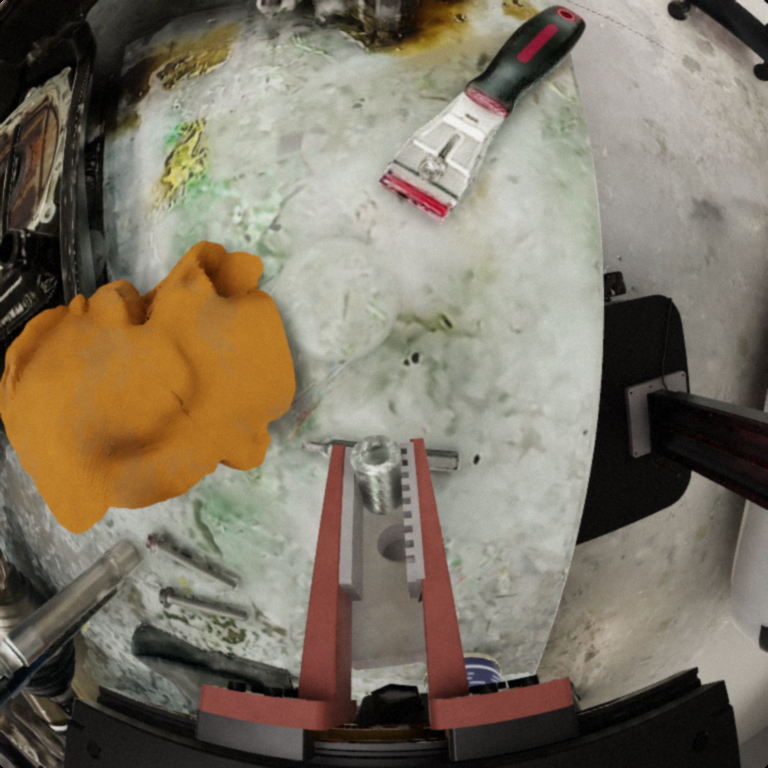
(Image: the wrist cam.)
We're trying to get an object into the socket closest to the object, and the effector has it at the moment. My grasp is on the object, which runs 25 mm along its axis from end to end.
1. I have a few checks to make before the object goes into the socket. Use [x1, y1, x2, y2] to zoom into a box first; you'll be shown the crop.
[280, 400, 490, 610]
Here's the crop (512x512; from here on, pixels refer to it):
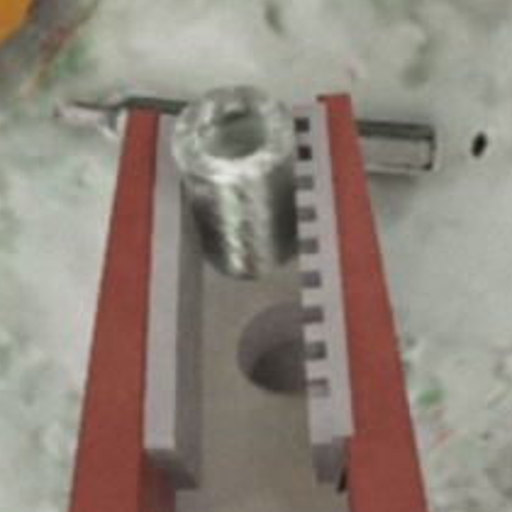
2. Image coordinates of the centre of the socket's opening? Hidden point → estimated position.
(291, 349)
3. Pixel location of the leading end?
(255, 240)
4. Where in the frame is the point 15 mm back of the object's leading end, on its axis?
(242, 180)
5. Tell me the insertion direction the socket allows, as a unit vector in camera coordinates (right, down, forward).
[0.12, 0.77, 0.63]
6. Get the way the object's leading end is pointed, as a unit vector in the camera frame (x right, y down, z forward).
[0.10, 0.72, 0.69]
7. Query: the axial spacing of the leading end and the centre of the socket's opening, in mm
37.8
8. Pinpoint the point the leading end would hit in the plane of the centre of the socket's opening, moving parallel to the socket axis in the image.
(282, 361)
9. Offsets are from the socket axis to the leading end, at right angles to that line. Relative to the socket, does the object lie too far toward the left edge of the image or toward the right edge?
It lies too far toward the left edge.
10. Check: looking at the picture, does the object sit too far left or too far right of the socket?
Too far left
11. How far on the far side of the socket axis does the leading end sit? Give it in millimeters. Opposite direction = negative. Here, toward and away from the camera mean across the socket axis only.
-2.0
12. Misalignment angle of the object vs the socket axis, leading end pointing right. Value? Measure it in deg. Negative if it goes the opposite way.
0
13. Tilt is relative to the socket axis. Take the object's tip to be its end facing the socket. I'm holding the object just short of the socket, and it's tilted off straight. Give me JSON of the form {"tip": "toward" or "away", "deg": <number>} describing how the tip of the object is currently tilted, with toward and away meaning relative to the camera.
{"tip": "away", "deg": 5}
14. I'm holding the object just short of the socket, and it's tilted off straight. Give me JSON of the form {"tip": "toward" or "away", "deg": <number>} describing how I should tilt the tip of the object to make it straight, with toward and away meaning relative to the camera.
{"tip": "toward", "deg": 5}
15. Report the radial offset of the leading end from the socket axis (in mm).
2.8
